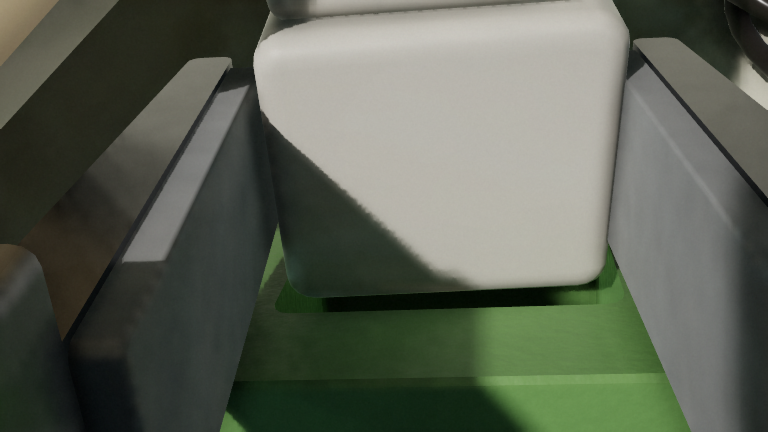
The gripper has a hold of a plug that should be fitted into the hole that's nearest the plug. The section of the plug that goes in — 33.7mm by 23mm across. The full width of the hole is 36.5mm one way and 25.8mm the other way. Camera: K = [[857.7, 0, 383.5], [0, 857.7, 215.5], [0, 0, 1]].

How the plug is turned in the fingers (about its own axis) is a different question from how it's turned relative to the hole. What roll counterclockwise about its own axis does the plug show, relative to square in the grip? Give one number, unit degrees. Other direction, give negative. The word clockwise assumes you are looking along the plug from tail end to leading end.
-0.5
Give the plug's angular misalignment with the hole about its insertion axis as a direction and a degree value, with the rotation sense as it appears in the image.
anticlockwise 3.8 deg
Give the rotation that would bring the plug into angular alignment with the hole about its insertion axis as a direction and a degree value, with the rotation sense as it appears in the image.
clockwise 3.8 deg
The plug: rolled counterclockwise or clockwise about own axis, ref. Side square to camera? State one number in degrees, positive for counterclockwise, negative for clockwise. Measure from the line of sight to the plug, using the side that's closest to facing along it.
0.3
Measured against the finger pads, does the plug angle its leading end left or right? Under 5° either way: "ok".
ok
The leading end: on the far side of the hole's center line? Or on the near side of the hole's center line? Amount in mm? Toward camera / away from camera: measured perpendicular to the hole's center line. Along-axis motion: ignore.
0 mm
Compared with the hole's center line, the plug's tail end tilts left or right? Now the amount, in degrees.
Right, 1.0°
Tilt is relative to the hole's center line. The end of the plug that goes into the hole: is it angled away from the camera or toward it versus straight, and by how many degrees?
Away from the camera, 12.8°
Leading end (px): (443, 235)
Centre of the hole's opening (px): (449, 256)
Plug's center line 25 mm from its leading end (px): (432, 29)
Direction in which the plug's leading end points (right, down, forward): [0.08, 0.83, 0.56]
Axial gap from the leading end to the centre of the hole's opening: 2 mm
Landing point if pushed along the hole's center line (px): (444, 255)
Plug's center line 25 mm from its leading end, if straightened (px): (427, 15)
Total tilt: 12.8°
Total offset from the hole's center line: 1 mm
